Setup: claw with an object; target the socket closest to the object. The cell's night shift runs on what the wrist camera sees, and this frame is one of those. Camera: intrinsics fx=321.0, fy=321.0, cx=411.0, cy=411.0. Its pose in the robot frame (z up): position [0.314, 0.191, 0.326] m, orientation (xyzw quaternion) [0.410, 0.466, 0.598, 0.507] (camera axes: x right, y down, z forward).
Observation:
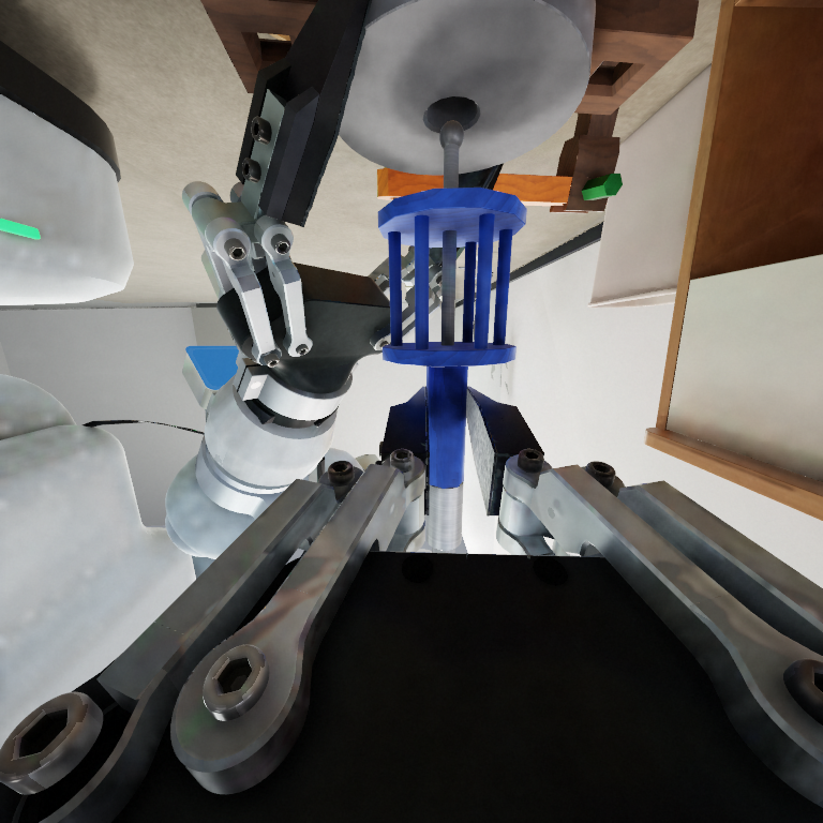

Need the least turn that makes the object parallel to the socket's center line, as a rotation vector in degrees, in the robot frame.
[0, -2, 0]
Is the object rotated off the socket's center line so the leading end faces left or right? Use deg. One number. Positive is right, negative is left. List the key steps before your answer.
Leading end at (452, 122)
50 mm back along its center line: (448, 286)
If it were straight, that would be at (450, 286)
The difference has a component of 1.8 px left
At about 2.78 px/mm, that's 1.8 / 2.78 = 0.6 mm
Its back end leans asin(0.6 / 50) = 1° that way, so its leading end points right
Answer: +1
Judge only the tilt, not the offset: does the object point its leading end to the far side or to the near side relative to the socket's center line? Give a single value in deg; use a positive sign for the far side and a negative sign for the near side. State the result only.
-2
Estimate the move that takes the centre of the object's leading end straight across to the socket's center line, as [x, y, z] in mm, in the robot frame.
[1.9, 0.4, 0.0]
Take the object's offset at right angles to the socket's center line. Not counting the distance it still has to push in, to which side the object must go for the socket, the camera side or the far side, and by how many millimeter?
To the far side, 1.9 mm.
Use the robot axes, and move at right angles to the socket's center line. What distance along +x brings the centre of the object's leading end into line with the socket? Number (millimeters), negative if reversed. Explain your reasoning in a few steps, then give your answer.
Move right ≈ -0.2 mm, along [-0.26, 0.96, 0.00]
Move to the far side ≈ 1.9 mm, along [0.96, 0.26, 0.00]
x: -0.2 × -0.26 + 1.9 × 0.96 = 1.9 mm
Answer: +1.9
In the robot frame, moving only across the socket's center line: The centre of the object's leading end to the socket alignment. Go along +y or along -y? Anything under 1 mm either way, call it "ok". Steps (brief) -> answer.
Move right ≈ -0.2 mm, along [-0.26, 0.96, 0.00]
Move to the far side ≈ 1.9 mm, along [0.96, 0.26, 0.00]
y: -0.2 × 0.96 + 1.9 × 0.26 = 0.3 mm
Answer: ok
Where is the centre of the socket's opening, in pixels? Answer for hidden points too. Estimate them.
(451, 116)
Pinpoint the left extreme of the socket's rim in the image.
(425, 119)
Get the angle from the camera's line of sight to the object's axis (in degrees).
64°
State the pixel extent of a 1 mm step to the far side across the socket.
2.0
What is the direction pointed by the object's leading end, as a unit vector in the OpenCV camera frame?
[-0.01, -0.96, -0.27]
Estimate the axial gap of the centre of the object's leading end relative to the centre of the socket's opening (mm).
2.5 mm
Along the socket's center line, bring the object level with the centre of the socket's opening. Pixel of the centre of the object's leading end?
(452, 112)
